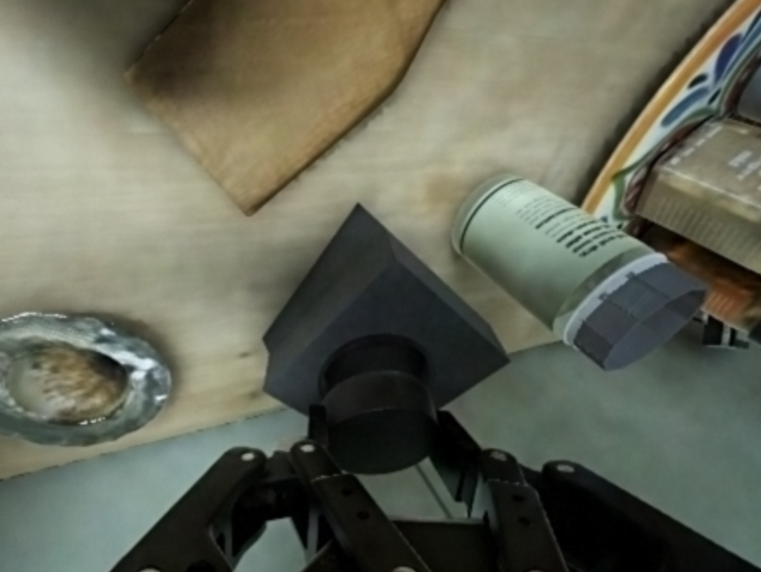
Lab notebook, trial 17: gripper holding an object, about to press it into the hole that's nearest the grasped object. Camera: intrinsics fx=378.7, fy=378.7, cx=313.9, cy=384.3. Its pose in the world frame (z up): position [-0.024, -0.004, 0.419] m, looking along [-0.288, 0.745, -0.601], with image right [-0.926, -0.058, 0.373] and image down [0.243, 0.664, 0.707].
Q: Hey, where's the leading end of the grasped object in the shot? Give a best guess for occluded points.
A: (374, 409)
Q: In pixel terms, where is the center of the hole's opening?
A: (375, 382)
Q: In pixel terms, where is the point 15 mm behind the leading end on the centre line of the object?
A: (379, 436)
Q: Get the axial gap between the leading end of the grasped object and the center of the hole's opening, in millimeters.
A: 18.3
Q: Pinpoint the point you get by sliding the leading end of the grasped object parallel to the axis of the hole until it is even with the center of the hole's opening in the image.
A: (370, 382)
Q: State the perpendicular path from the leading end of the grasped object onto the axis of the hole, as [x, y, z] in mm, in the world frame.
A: [-2.3, 0.1, 1.0]
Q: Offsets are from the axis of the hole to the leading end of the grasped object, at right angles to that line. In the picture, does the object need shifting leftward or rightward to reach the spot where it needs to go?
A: It needs shifting rightward.
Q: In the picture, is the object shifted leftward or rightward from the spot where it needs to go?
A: It's shifted leftward.
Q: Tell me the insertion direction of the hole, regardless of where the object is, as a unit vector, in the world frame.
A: [-0.39, 0.11, -0.91]
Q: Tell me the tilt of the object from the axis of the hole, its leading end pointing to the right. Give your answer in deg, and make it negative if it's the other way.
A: -1.4
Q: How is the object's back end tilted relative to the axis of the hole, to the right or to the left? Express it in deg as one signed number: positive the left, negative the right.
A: -1.4
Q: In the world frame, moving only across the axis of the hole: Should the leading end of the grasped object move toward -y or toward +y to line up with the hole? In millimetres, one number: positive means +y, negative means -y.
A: 0.1
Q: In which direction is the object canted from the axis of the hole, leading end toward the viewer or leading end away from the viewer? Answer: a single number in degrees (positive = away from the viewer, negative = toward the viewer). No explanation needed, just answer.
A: -5.4
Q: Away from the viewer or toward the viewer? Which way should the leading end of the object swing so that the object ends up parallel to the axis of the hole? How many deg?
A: 5.4° away
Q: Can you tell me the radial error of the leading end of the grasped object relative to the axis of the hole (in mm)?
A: 2.5
